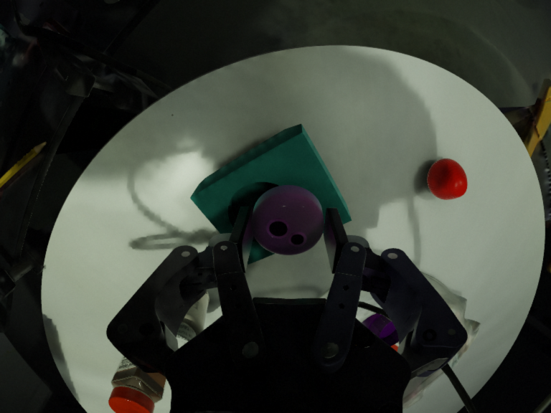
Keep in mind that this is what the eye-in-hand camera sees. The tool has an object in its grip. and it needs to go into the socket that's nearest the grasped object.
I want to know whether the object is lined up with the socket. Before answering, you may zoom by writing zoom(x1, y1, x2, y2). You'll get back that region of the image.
zoom(210, 90, 400, 280)
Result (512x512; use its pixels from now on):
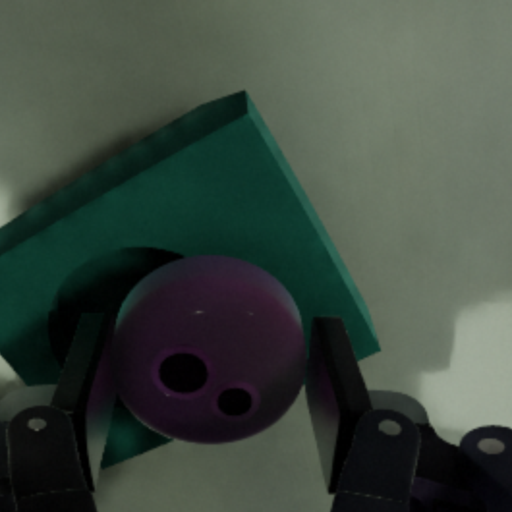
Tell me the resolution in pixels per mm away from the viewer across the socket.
3.2
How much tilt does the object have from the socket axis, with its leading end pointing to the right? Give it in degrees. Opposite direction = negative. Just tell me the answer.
-1
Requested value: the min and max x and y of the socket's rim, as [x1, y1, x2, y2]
[48, 246, 242, 411]
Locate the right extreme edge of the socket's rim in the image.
(242, 346)
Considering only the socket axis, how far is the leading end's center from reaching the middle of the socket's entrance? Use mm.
9.1 mm
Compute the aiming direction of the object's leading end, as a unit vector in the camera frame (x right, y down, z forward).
[0.05, -0.52, 0.85]
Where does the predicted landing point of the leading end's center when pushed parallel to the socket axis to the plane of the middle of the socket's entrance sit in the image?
(208, 317)
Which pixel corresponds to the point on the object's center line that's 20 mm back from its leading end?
(207, 388)
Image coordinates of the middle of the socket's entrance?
(143, 335)
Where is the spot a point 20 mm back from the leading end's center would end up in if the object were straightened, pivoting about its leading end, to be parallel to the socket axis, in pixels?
(205, 389)
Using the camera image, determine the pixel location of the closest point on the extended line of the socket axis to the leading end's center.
(139, 356)
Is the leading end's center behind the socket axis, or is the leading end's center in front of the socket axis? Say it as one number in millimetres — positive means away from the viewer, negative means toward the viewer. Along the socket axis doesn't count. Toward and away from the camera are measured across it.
-7.8
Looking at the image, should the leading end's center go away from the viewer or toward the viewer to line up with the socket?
Away
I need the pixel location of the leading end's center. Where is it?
(208, 337)
